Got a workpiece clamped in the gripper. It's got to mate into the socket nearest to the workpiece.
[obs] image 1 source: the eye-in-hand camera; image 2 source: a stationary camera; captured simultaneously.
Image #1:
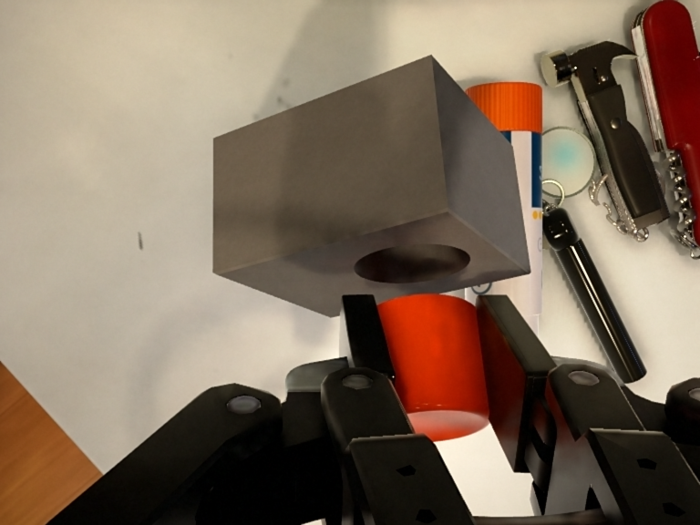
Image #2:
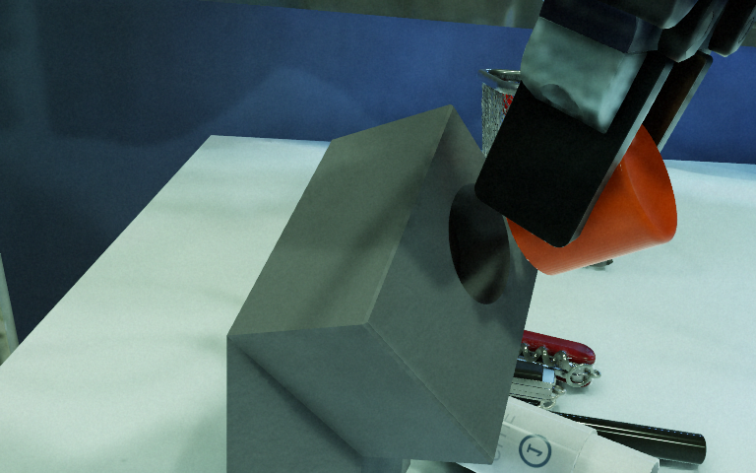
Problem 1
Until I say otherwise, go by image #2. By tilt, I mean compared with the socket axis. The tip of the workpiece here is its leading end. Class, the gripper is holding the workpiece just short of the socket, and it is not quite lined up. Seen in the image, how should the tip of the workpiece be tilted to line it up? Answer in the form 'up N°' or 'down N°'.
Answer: up 8°

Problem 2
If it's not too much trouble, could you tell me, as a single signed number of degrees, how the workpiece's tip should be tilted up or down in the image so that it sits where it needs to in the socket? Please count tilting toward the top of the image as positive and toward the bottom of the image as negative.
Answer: +8°

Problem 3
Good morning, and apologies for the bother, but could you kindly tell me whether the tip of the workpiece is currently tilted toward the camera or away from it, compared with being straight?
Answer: Away

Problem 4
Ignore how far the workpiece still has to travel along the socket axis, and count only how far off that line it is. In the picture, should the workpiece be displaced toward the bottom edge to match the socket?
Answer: Yes

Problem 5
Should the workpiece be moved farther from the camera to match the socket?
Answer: Yes

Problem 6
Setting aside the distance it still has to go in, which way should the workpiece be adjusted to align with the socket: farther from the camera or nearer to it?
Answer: Farther

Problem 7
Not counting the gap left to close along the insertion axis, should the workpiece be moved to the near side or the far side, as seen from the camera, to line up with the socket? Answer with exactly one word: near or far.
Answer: far
